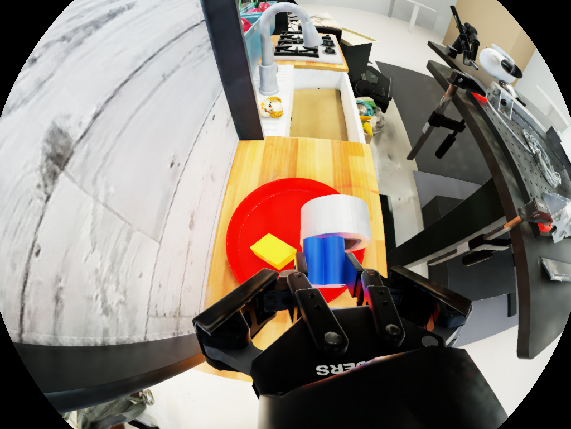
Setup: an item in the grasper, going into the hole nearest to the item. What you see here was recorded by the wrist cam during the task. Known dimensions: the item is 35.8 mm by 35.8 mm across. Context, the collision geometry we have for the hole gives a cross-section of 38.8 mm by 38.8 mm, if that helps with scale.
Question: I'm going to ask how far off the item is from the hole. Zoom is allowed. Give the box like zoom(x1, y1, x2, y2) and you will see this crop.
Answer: zoom(260, 190, 390, 320)
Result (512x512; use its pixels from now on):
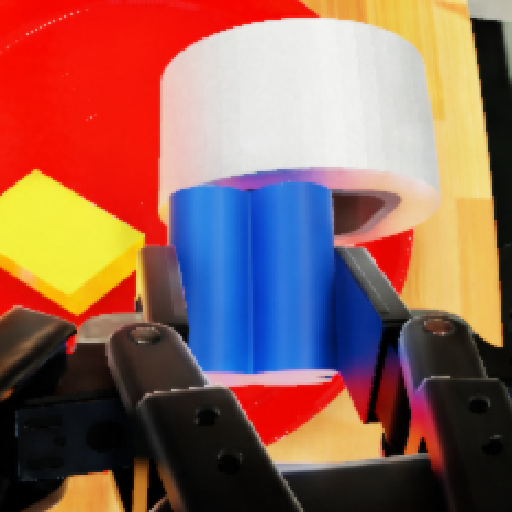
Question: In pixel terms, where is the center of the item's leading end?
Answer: [251, 208]
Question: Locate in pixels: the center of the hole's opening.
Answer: [300, 216]
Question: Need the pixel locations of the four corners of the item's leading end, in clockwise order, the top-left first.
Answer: [163, 186], [334, 179], [324, 225], [181, 231]
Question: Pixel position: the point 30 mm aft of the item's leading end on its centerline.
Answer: [252, 339]
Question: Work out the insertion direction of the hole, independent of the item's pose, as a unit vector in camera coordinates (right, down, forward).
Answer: [0.04, -0.91, 0.41]
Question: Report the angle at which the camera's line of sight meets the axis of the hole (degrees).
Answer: 74 deg
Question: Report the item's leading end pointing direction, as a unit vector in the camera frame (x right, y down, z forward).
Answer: [0.04, -0.91, 0.42]
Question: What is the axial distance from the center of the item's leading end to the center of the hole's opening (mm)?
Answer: 4.8 mm
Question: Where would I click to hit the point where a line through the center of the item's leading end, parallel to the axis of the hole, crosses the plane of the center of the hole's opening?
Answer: [250, 188]
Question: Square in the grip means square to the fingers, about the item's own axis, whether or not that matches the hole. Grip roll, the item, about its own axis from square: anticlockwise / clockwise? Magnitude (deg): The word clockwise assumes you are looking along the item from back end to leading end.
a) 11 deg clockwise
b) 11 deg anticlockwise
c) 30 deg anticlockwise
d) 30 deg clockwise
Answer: b
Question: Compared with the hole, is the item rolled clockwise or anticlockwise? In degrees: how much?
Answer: anticlockwise, 11 deg
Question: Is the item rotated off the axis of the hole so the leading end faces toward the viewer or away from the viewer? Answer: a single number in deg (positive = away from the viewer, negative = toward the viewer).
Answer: 0
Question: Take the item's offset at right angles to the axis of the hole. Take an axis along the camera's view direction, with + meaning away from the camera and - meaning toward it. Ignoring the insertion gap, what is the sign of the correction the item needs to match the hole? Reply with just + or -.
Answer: +
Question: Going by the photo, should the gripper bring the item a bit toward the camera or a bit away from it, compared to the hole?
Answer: A bit away from the camera, 25.6 mm.
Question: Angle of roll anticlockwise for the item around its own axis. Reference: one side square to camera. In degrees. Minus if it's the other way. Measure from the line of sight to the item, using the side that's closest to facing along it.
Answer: 1
